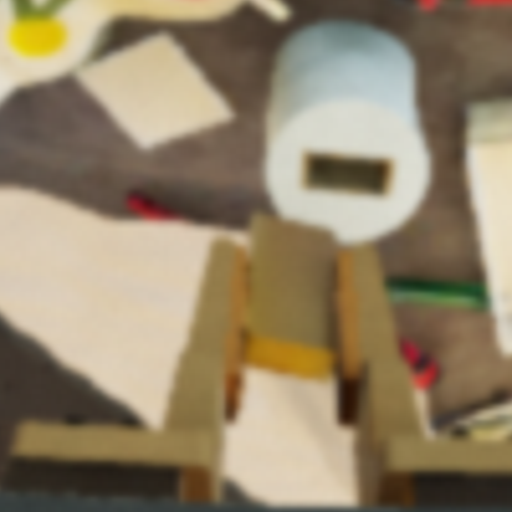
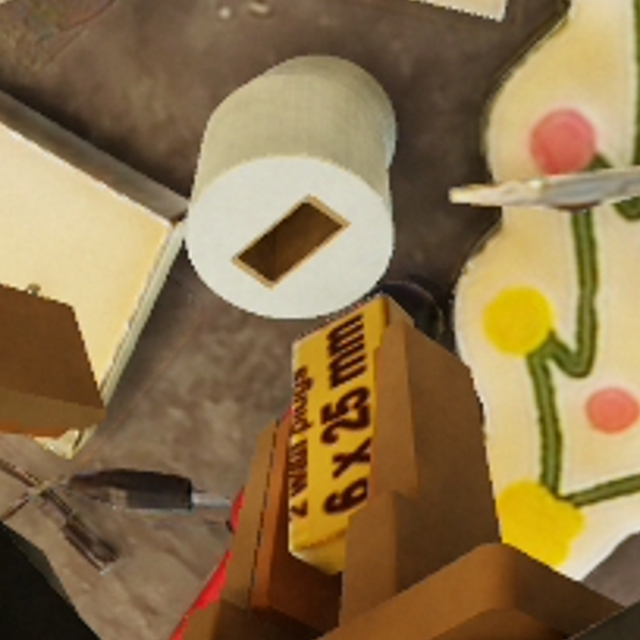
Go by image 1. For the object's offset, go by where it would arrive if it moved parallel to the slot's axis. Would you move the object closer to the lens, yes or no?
No

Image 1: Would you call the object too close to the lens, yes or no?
Yes

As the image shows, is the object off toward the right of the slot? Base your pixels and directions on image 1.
No

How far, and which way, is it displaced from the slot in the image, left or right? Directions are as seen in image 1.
13 mm left

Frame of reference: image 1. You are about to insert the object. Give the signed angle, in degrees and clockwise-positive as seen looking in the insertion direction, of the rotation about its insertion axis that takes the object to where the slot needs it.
-9°

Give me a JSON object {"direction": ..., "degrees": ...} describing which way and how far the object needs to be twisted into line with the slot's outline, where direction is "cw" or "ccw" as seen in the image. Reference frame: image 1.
{"direction": "ccw", "degrees": 9}

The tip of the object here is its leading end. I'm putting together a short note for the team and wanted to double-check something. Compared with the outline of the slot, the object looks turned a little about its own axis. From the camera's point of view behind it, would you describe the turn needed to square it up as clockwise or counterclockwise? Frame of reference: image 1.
Counterclockwise

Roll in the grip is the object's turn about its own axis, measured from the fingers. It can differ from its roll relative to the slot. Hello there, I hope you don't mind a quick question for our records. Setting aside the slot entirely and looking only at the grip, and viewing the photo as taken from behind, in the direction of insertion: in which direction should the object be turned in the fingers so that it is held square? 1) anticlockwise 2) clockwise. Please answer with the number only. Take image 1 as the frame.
1

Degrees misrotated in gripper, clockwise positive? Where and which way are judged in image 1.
+12°
